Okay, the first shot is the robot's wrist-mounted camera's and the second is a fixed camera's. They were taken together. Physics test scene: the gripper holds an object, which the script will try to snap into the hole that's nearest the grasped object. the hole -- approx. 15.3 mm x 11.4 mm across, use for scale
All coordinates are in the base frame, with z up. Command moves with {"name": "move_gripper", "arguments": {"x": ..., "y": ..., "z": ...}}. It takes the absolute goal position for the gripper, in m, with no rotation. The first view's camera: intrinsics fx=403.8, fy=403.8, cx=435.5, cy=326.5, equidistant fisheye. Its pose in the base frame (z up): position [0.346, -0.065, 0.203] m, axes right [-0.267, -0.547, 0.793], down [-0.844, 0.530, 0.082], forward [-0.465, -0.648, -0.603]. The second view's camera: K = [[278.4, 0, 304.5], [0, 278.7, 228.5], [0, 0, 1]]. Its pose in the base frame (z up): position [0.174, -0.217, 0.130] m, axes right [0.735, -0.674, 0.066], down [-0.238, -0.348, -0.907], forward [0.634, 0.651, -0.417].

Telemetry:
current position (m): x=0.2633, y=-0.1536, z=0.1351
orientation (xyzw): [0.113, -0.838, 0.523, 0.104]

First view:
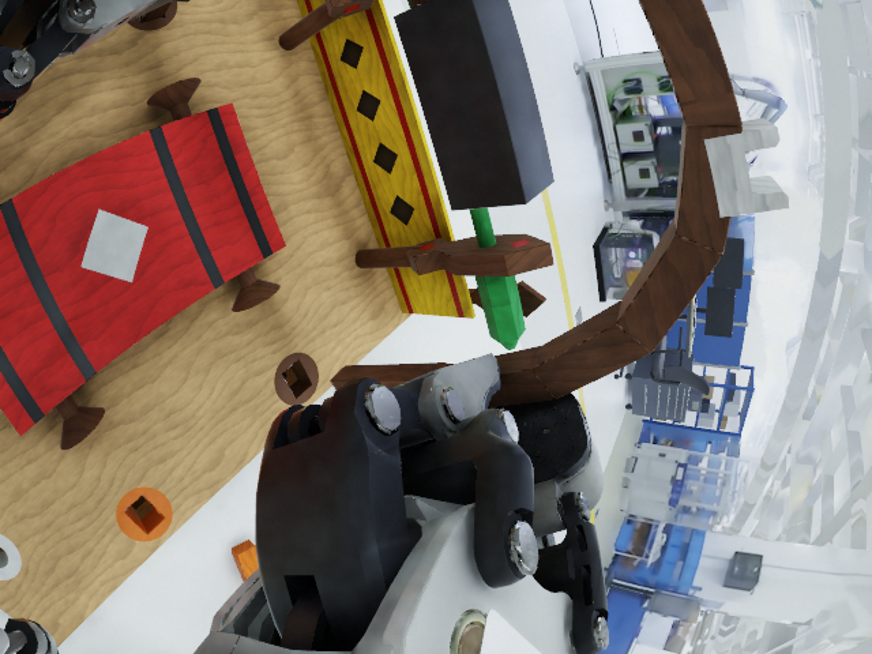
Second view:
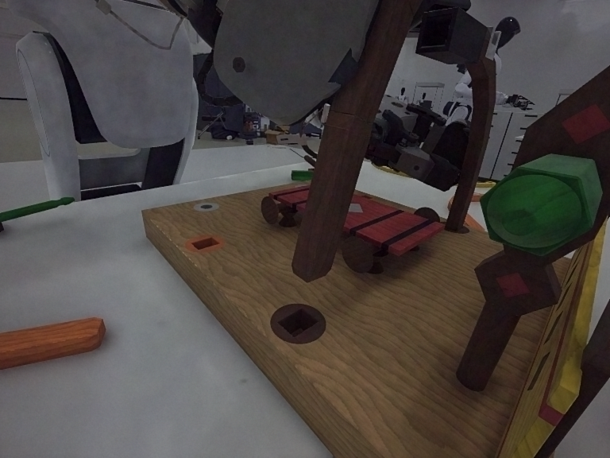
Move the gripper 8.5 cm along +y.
{"name": "move_gripper", "arguments": {"x": 0.2633, "y": -0.0686, "z": 0.1351}}
